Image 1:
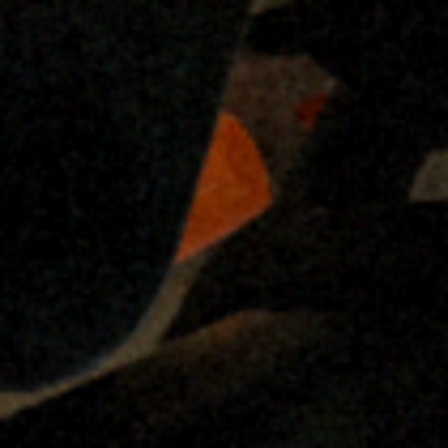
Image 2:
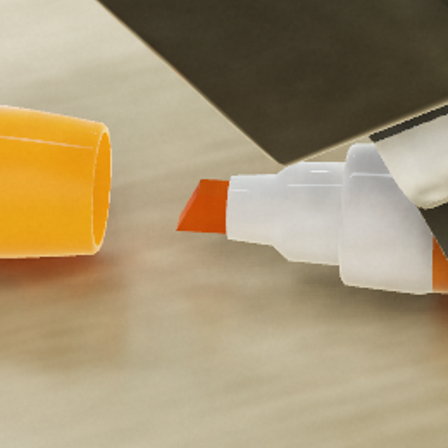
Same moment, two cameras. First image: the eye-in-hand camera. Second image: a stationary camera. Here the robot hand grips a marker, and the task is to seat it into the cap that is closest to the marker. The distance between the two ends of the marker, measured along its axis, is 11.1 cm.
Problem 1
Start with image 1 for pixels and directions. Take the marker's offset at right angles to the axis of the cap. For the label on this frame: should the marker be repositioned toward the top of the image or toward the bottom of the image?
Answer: Bottom
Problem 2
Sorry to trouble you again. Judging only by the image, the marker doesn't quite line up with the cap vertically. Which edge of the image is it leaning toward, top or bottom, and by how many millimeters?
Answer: Top, 1.6 mm
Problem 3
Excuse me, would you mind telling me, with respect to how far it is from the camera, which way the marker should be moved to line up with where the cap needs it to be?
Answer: Nearer the camera
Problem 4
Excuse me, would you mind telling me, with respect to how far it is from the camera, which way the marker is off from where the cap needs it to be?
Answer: Too far from the camera
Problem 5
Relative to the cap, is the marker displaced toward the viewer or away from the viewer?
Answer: Away from the viewer
